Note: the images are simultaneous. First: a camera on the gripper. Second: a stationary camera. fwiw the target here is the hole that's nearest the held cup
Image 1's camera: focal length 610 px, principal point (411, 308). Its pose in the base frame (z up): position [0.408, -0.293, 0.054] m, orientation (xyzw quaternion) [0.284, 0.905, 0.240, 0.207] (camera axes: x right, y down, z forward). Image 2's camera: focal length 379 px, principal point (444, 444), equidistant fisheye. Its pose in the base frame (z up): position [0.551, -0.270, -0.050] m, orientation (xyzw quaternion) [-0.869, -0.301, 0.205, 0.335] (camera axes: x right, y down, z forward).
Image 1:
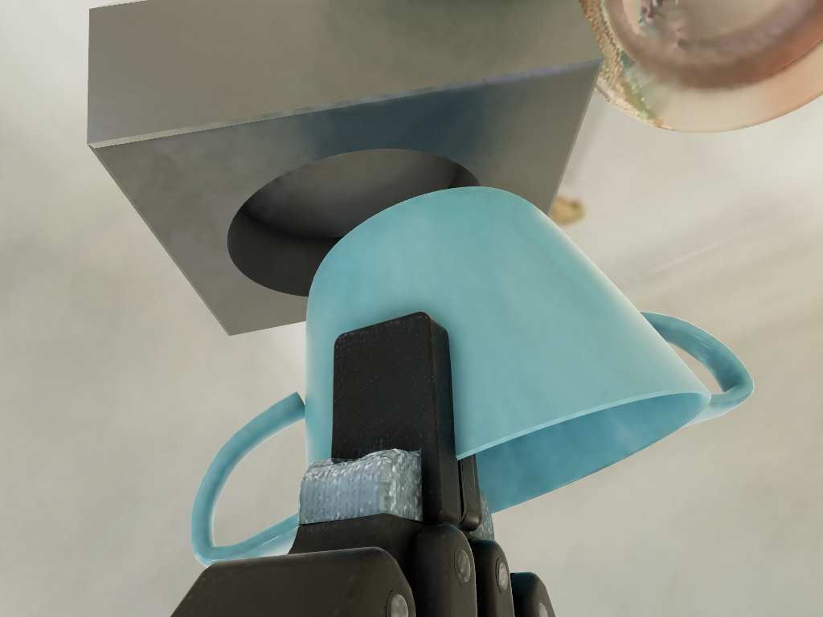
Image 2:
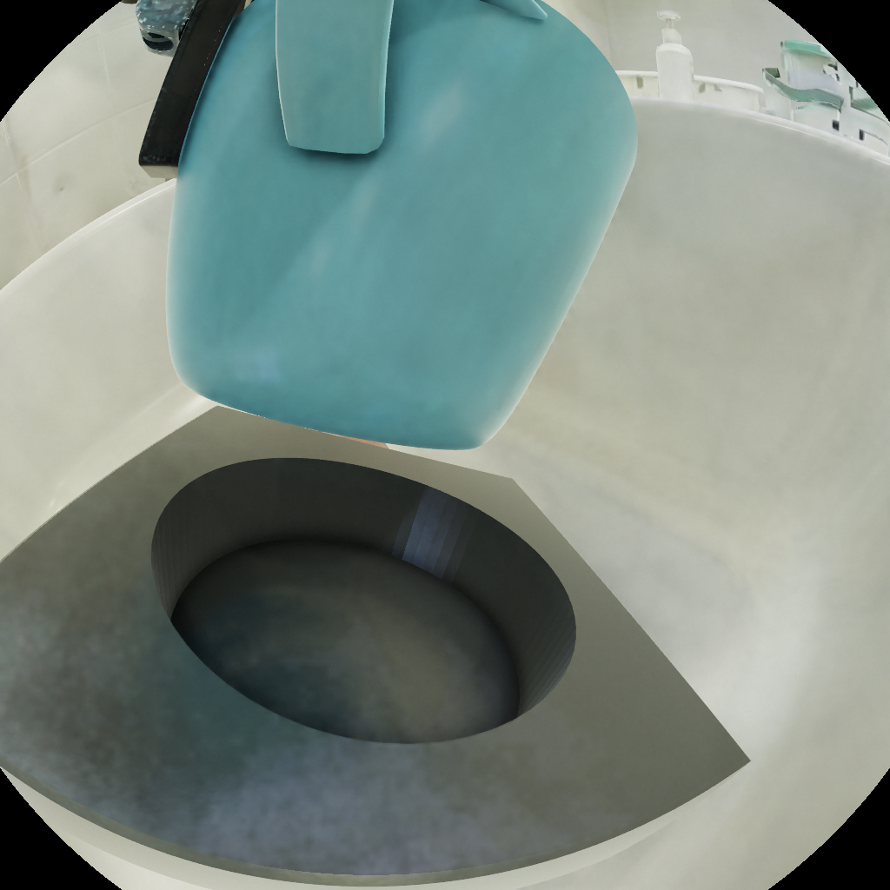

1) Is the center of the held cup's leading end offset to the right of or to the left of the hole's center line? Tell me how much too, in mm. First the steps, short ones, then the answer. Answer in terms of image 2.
Leading end at (330, 405), hole at (374, 546)
Gap along the axis ≈ 20.7 mm
Pushed straight in, it lands at (311, 494)
Its miss has a component of 72.9 px to the left
Scale that way ≈ 4.82 px/mm
Offset = 72.9 / 4.82 = 15.1 mm
Answer: 15.1 mm left
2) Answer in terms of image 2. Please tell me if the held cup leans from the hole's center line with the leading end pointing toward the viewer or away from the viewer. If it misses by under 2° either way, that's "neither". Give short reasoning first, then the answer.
If it were straight, the held cup would be seen about 77° from end-on
It's seen about 84° from end-on
Its tail end leans 84 - 77 = 7° away from the viewer, so its leading end points toward the viewer
Answer: toward
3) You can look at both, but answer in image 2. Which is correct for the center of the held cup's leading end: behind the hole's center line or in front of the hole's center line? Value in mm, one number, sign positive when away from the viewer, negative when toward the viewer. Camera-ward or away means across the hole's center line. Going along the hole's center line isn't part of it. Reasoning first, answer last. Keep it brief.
Image 2: leading end at (330, 405), hole at (374, 546)
Image 1: leading end at (423, 260), hole at (360, 236)
Let g be the gap along the axis, d the offset away from image 2's camera, and s the offset to the right in image 2
s ≈ -15.1 mm
In image 2 it looks 24.4 mm out along the axis: 0.85 g + 0.52 d + 0.06 s = 24.4
In image 1 it looks 16.0 mm across the axis (right is positive): 1.0 d - 0.07 s = 16.0
Solving: g = 20.6 mm, d = 14.9 mm
Answer: 14.9
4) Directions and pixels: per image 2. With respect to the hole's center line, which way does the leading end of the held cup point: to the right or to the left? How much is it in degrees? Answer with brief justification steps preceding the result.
Leading end at (330, 405)
50 mm back along its center line: (394, 186)
If it were straight, that would be at (403, 177)
The difference has a component of 7.6 px to the left
At about 4.68 px/mm, that's 7.6 / 4.68 = 1.6 mm
Its tail end leans asin(1.6 / 50) = 2° that way, so its leading end points to the right
Answer: 2° right
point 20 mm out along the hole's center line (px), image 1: (372, 291)
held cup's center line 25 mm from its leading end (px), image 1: (453, 336)
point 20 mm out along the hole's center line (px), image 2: (402, 449)
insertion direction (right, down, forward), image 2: [-0.30, 0.92, 0.24]
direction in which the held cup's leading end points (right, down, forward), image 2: [-0.25, 0.96, 0.14]
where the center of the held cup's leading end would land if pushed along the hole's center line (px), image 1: (408, 200)
